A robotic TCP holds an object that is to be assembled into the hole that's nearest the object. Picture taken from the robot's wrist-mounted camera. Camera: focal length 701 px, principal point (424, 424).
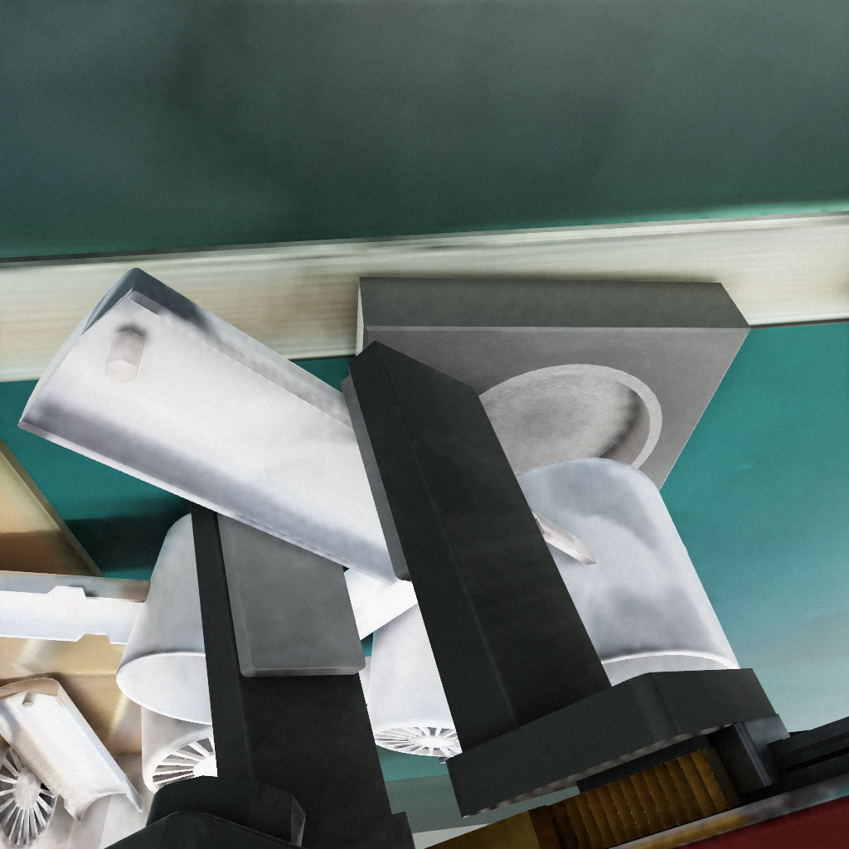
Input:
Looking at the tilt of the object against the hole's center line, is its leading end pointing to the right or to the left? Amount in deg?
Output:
0°
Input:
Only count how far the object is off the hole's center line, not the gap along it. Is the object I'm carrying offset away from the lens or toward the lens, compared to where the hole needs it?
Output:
It's offset away from the lens.
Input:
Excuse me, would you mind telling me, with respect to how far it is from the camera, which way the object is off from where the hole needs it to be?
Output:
Too far from the camera
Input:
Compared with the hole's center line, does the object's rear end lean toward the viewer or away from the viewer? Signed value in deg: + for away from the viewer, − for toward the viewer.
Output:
-1
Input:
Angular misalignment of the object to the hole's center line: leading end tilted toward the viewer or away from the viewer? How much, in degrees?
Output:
away, 1°
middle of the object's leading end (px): (559, 519)
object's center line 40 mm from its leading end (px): (600, 653)
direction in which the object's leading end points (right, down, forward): [-0.12, -0.72, 0.68]
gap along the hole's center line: 22 mm
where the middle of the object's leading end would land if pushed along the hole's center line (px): (541, 458)
